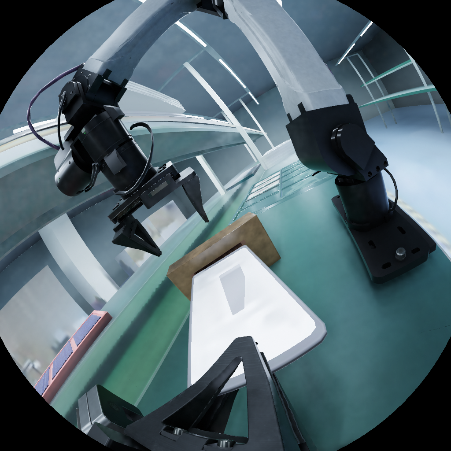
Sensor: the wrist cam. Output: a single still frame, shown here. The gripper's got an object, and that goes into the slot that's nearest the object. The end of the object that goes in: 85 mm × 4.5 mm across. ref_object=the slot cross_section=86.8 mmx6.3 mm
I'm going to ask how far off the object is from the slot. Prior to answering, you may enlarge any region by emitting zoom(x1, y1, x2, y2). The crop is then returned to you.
zoom(140, 220, 300, 380)
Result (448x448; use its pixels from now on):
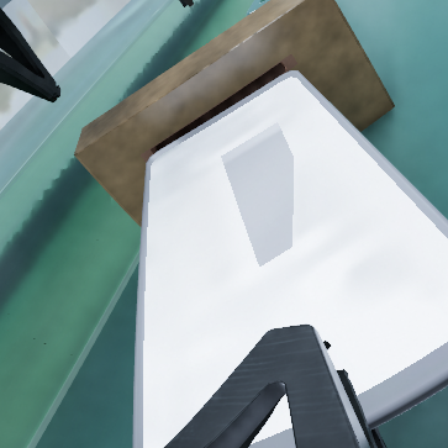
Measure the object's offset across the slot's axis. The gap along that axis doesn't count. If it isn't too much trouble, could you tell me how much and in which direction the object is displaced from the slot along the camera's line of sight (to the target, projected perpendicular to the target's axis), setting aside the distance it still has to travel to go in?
8 mm toward the camera
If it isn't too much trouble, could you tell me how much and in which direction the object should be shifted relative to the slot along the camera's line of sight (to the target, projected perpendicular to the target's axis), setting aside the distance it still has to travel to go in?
8 mm away from the camera
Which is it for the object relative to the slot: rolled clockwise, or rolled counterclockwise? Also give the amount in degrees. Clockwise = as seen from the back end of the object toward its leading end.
2° clockwise
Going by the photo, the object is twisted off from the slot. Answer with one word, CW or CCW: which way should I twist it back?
CCW
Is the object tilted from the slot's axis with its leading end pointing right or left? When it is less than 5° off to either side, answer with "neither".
neither
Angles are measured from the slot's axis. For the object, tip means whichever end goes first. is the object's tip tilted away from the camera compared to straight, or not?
yes
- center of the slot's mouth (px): (218, 111)
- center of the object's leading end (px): (222, 116)
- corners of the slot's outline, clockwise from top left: (149, 149), (281, 61), (287, 70), (156, 157)
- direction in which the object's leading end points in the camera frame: [-0.14, -0.15, 0.98]
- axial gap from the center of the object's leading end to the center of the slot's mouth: 27 mm
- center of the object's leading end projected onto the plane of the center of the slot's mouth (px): (215, 96)
